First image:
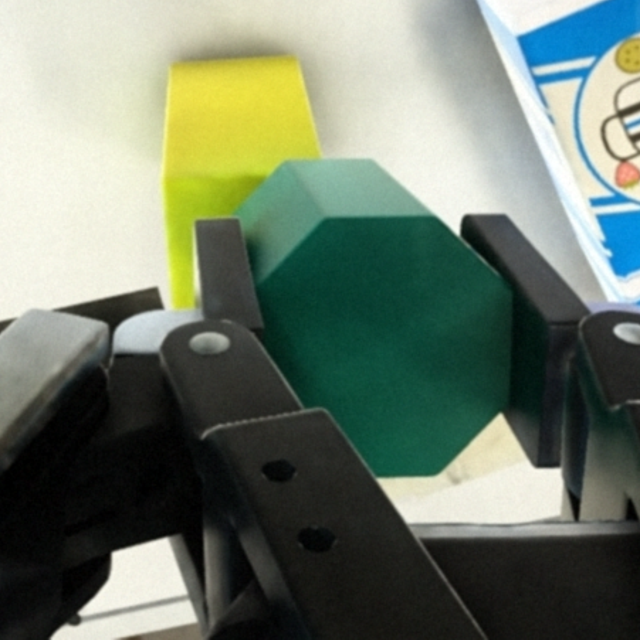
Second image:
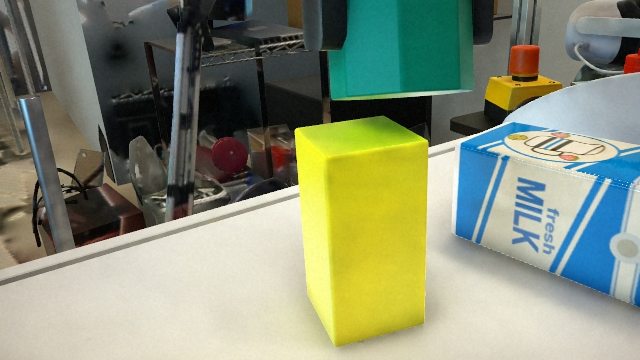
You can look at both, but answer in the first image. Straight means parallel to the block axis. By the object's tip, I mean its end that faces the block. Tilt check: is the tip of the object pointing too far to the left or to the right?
left
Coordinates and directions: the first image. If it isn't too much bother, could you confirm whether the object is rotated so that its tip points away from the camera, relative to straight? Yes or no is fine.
Yes
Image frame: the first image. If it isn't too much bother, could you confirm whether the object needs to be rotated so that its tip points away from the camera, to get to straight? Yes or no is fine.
No
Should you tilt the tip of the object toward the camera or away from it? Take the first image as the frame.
toward
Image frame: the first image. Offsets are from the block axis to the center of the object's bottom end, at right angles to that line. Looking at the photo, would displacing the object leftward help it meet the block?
Yes
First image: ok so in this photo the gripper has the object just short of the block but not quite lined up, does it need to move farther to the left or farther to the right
farther to the left
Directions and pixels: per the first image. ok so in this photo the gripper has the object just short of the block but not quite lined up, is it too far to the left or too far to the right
too far to the right
